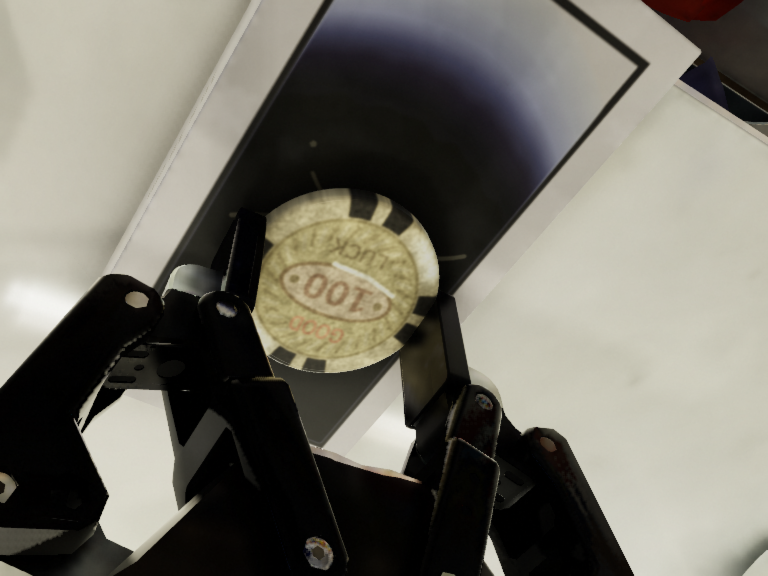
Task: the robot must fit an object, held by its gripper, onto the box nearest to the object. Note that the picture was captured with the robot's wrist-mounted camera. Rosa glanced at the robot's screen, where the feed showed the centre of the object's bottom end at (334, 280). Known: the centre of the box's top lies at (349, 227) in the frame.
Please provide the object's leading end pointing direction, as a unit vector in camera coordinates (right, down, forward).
[-0.10, -0.56, 0.82]

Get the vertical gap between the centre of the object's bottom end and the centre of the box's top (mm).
3.2

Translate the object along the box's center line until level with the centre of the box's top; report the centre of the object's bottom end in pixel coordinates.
(334, 273)

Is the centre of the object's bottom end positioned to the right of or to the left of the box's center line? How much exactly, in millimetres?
5.2 mm left

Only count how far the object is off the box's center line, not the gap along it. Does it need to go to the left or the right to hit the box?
right

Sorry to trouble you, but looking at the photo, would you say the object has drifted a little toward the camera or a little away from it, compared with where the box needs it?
away

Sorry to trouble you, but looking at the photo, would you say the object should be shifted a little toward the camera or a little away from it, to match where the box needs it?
toward
